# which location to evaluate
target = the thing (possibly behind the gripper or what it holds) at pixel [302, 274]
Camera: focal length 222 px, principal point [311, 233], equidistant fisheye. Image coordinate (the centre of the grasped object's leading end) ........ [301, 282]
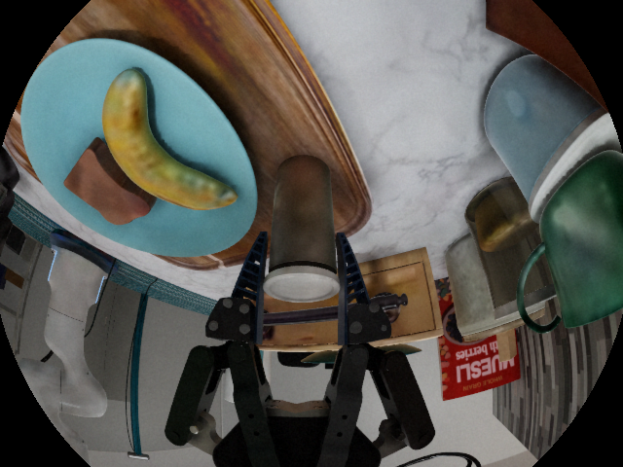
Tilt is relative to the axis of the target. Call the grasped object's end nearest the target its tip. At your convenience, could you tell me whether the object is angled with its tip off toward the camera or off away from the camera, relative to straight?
Away

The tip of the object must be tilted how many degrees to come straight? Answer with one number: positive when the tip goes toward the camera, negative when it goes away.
+5°

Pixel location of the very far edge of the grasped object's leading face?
[301, 295]

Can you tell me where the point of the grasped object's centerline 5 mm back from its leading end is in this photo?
[301, 290]

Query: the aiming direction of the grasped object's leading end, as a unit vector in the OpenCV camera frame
[-0.01, -0.81, 0.59]

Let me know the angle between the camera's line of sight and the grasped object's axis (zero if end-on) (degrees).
67

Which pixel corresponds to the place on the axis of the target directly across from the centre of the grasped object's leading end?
[302, 282]

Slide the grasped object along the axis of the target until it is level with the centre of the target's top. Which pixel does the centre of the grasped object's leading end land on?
[301, 274]
